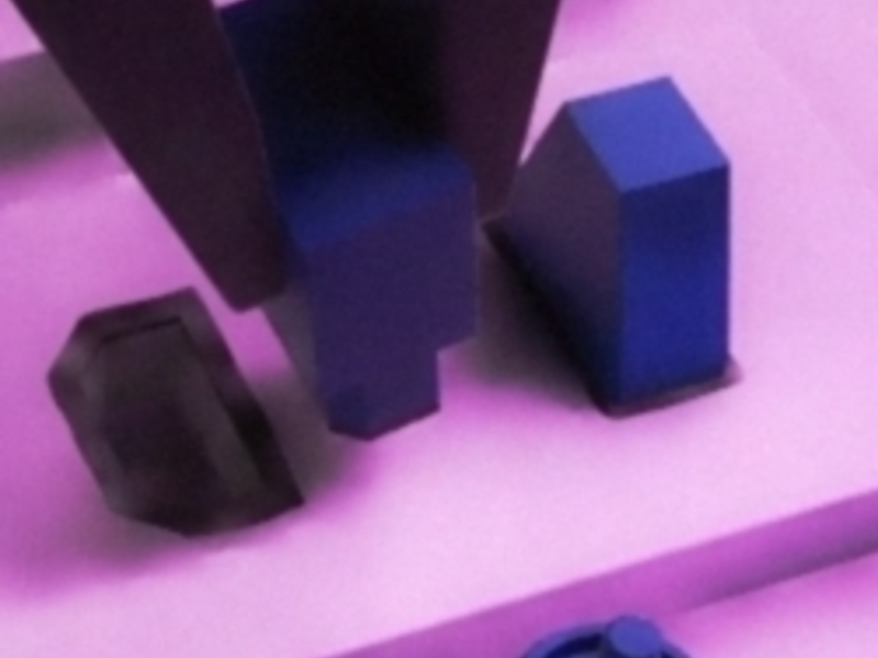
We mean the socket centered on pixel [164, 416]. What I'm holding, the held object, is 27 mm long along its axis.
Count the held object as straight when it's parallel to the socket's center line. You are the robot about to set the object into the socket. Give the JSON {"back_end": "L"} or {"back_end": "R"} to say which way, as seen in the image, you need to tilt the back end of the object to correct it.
{"back_end": "R"}
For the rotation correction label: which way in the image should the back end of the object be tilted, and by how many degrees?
Right, 8°
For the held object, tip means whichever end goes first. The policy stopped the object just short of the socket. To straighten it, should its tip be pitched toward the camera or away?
Its tip should be pitched toward the camera.
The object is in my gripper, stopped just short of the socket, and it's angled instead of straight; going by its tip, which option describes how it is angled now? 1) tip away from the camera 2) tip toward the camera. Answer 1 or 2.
1
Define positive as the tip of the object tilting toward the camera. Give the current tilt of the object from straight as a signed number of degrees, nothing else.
-7
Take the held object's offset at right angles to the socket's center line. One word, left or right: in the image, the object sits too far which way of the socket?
right
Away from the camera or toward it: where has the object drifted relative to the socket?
Away from it
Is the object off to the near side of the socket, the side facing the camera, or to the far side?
far
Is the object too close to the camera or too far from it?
Too far
